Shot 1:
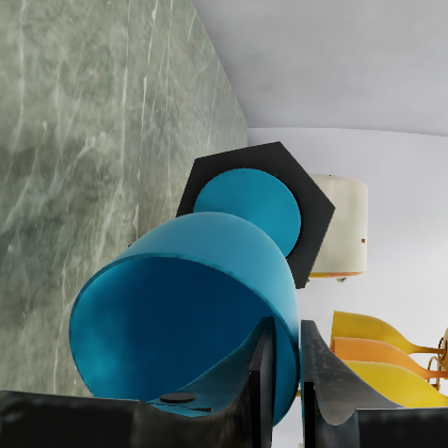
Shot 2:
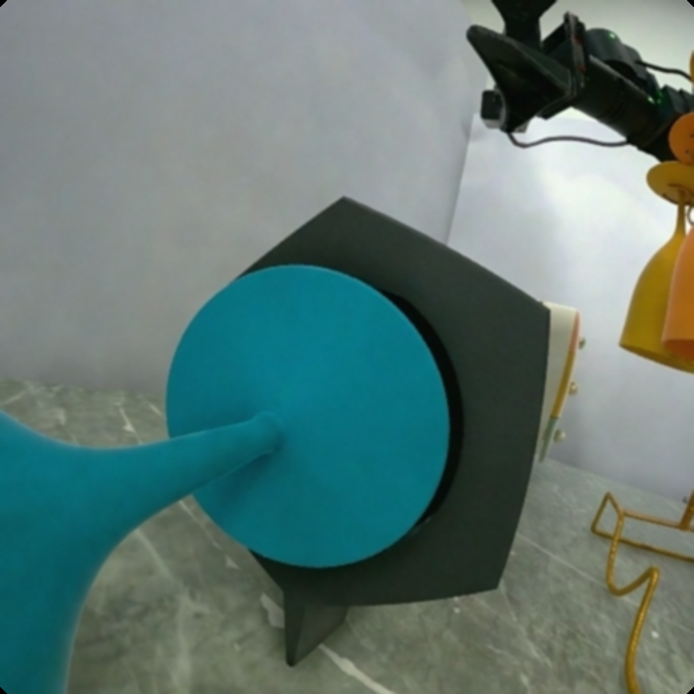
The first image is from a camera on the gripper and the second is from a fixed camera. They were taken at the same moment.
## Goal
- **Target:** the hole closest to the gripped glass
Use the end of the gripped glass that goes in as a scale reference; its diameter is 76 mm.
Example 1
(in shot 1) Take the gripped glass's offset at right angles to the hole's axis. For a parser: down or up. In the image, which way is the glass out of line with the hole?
up

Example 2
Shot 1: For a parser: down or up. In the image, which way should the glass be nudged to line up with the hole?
down

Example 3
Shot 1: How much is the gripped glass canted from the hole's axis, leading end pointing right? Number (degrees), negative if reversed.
0

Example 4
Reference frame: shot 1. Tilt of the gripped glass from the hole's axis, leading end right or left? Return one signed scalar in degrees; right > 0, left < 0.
0

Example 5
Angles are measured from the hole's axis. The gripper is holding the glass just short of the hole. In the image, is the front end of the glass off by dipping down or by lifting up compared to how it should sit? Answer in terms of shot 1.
up

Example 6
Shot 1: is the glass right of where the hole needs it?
no

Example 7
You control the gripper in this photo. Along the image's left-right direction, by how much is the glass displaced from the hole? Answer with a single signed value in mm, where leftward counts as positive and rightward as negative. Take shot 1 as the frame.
+1 mm
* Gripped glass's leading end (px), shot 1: (245, 221)
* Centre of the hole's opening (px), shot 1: (249, 222)
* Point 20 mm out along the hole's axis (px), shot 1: (245, 222)
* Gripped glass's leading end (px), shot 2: (283, 426)
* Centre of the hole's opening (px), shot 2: (312, 420)
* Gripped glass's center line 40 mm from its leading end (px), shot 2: (159, 475)
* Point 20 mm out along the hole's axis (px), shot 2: (257, 426)
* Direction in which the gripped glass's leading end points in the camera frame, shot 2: [0.27, 0.03, 0.96]
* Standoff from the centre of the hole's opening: 10 mm
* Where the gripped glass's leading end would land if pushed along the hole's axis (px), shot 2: (309, 422)
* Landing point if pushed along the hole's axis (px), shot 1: (248, 221)

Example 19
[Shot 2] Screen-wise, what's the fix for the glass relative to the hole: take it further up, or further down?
Take it further up on the screen.
